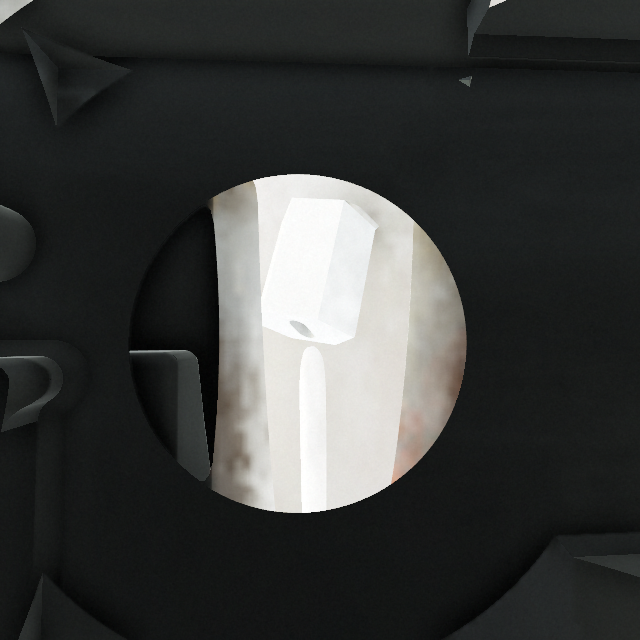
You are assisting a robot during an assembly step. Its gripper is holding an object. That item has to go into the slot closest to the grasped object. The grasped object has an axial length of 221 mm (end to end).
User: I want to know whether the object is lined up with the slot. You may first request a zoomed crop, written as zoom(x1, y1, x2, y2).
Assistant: zoom(170, 270, 470, 570)
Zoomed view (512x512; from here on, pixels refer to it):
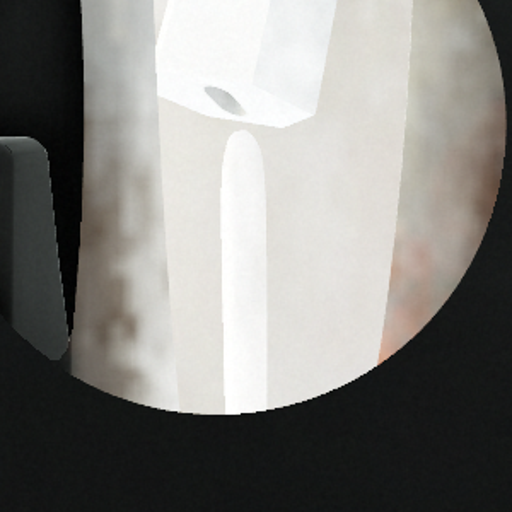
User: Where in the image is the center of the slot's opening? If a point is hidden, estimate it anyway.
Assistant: (226, 102)
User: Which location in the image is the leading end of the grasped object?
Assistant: (244, 131)
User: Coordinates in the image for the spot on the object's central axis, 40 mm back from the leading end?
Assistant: (246, 362)
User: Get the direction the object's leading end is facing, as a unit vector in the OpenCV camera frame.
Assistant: [-0.02, -0.96, 0.27]
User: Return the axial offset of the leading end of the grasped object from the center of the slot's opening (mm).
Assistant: 7.5 mm
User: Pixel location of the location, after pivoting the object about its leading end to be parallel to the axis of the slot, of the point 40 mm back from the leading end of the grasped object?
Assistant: (194, 357)
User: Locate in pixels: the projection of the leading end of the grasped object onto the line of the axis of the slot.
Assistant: (218, 136)
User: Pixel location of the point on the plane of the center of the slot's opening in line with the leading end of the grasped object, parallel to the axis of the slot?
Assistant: (252, 94)
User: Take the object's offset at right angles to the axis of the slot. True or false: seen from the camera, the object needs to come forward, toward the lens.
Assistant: False
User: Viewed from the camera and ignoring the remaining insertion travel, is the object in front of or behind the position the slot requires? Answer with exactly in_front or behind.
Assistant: in_front
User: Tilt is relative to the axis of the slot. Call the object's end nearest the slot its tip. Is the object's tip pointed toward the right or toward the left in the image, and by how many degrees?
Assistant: Toward the left, 13°
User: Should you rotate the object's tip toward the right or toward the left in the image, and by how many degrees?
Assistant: Toward the right, 13°
